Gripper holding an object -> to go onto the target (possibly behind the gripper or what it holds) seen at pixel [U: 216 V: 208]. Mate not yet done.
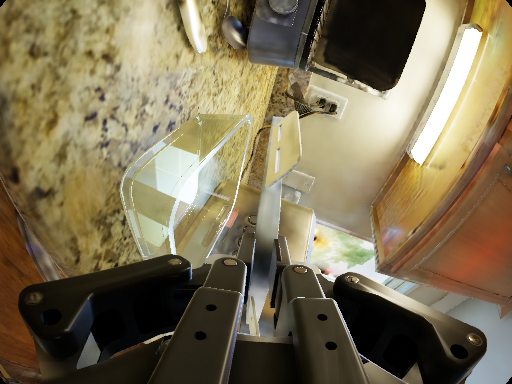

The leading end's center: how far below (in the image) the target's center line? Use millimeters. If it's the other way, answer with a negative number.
-0.8

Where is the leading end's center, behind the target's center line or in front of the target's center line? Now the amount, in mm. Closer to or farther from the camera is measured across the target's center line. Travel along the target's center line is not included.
Unclear from this view: probably between 13.0 mm in front and 6.0 mm behind. A closer look or another angle would help.

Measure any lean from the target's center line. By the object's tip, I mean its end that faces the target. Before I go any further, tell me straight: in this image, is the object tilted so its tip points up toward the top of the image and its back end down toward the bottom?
No

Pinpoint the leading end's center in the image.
(259, 224)

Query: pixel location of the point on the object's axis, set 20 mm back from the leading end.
(279, 226)

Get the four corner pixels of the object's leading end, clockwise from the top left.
(274, 106), (262, 213), (245, 327), (249, 261)

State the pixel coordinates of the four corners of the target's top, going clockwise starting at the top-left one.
(256, 106), (234, 208), (183, 304), (162, 206)

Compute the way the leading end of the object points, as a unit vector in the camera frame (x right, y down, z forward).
[-0.99, -0.12, 0.05]

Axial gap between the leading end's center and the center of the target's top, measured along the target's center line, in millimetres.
46.8 mm

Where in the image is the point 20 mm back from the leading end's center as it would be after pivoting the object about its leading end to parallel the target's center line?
(278, 231)

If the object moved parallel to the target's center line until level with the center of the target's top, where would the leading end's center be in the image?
(216, 207)
